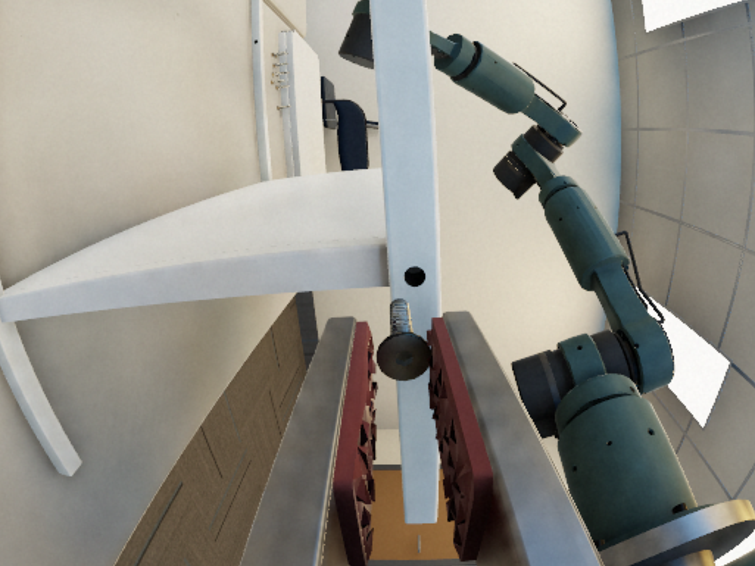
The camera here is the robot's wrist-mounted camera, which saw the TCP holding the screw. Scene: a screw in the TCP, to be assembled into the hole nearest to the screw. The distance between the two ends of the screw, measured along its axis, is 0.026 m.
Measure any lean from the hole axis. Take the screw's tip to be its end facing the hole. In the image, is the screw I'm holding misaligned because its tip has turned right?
No
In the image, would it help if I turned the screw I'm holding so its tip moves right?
Yes
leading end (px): (399, 306)
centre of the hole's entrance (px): (414, 276)
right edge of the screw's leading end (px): (408, 306)
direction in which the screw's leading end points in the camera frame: [-0.01, -0.43, 0.90]
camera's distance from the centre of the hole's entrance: 11.4 cm
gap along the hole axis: 21 mm
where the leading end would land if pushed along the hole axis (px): (400, 279)
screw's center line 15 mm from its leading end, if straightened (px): (397, 335)
